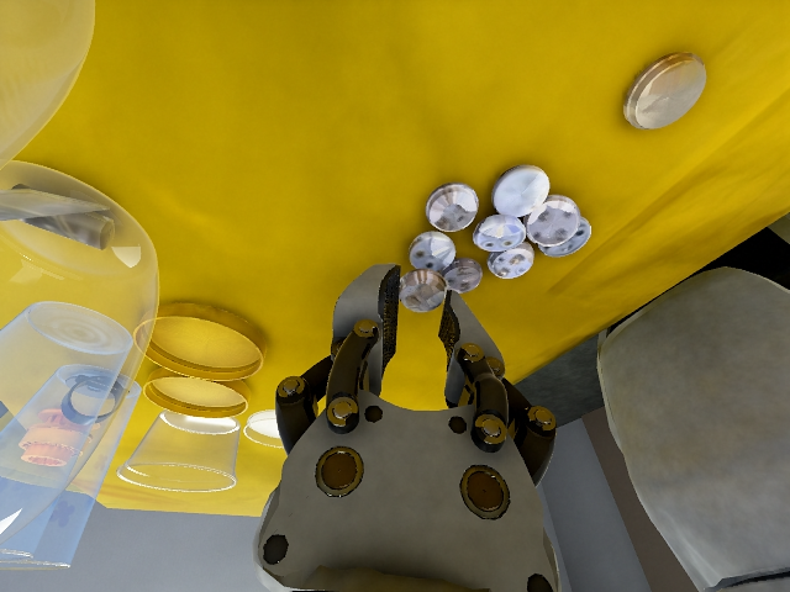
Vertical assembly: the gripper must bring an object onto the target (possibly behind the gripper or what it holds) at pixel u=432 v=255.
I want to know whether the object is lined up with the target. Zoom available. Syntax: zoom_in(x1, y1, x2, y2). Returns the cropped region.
zoom_in(360, 180, 490, 310)
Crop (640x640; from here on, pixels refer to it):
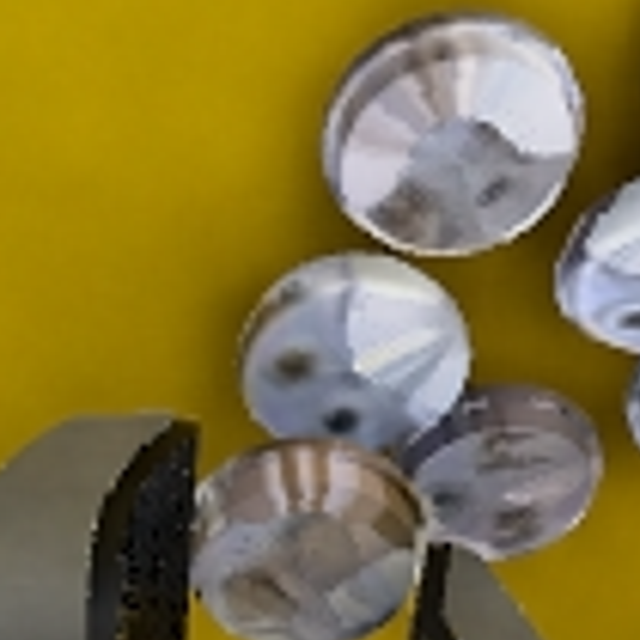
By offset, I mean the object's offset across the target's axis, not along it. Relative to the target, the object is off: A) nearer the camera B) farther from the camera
B
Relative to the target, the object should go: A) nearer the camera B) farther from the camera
A
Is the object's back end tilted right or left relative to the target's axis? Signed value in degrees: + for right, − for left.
1
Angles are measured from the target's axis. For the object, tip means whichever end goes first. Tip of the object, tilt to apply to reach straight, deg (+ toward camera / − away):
9°
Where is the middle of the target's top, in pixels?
(353, 372)
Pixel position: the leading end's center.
(302, 533)
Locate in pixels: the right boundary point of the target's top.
(471, 357)
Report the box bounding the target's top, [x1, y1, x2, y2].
[237, 280, 471, 456]
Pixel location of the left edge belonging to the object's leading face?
(181, 549)
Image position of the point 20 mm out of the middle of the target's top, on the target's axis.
(372, 500)
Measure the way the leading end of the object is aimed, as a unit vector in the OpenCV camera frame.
[-0.01, -0.63, 0.78]
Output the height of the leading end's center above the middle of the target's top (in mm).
18.0
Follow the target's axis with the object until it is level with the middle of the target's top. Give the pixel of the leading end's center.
(290, 418)
